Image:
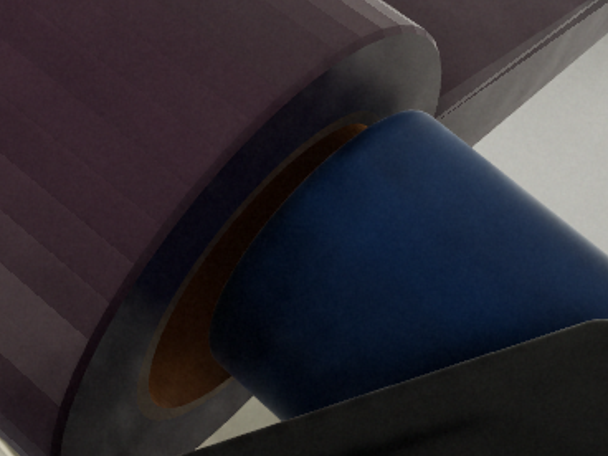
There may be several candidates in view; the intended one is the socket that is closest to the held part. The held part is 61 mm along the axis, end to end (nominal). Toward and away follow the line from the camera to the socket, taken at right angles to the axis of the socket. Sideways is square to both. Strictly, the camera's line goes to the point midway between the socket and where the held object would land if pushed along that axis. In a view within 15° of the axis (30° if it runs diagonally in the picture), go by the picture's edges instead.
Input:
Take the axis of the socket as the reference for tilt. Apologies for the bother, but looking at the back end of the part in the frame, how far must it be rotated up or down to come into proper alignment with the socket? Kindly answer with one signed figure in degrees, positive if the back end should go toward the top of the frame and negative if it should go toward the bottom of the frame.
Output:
+4°
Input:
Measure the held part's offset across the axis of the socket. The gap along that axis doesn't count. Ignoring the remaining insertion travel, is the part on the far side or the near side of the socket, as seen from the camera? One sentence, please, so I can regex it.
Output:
It is on the far side.
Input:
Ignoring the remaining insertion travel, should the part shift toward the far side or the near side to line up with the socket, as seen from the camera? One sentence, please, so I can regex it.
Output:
It should shift toward the near side.
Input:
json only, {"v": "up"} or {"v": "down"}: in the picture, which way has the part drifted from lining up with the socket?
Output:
{"v": "up"}
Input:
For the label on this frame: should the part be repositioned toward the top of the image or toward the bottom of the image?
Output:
Bottom
